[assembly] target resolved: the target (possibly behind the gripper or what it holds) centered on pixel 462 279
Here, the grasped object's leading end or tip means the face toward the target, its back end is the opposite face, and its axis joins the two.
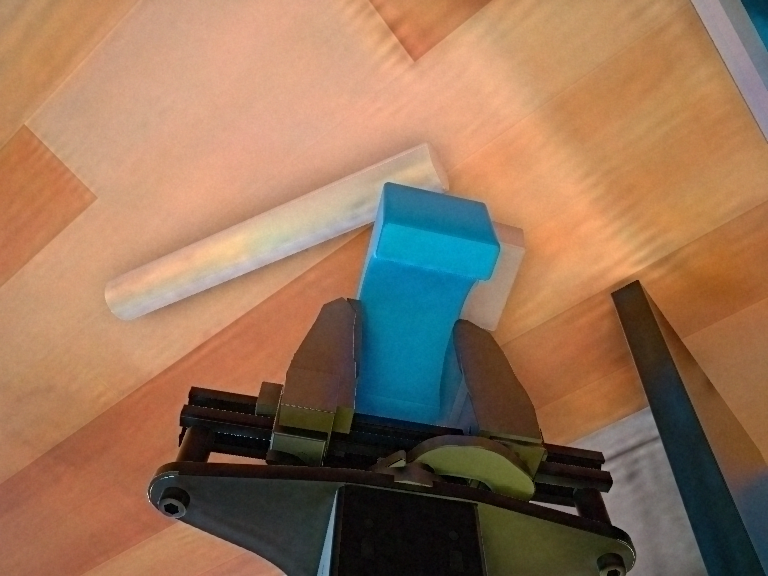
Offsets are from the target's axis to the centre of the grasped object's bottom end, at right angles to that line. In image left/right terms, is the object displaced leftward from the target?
Yes
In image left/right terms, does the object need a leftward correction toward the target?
No
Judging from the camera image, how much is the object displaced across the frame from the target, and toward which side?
15 mm toward the left
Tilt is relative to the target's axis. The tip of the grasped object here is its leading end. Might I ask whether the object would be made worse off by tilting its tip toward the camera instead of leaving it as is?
No
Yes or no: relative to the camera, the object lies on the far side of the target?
Yes
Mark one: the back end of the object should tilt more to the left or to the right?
left
